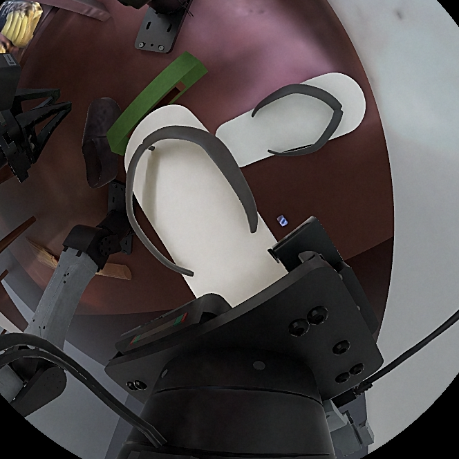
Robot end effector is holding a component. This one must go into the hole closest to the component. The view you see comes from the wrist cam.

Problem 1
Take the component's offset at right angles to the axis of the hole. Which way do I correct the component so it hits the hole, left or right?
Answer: right
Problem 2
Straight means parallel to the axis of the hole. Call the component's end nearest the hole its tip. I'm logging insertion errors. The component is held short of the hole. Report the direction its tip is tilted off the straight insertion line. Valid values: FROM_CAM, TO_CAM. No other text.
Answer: FROM_CAM
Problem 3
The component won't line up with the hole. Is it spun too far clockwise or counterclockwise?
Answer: It's spun 4° too far clockwise.
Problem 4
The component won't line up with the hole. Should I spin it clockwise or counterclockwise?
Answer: Spin it 4° counterclockwise.
